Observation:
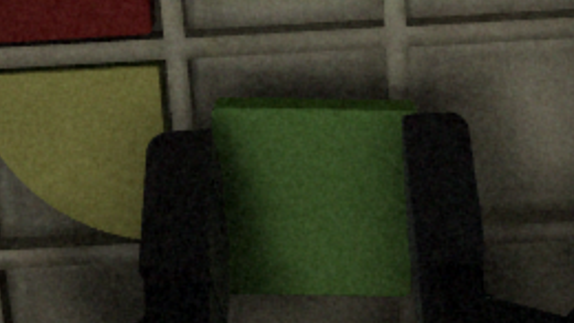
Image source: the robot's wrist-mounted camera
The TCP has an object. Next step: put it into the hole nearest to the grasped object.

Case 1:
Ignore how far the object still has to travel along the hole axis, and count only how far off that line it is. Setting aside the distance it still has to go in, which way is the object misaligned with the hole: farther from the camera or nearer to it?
Farther
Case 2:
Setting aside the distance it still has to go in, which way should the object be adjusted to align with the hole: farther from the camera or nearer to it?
Nearer
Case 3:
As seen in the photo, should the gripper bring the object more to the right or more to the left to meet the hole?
It should bring it more to the left.
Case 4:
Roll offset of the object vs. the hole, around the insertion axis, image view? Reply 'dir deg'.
cw 5
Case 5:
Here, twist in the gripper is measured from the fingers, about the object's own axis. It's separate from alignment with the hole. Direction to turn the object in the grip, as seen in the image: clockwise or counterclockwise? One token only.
counterclockwise
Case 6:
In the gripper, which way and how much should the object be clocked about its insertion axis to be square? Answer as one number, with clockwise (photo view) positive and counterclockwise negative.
-6°
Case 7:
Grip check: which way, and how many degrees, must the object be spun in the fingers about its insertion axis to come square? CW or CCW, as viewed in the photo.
CCW 6°
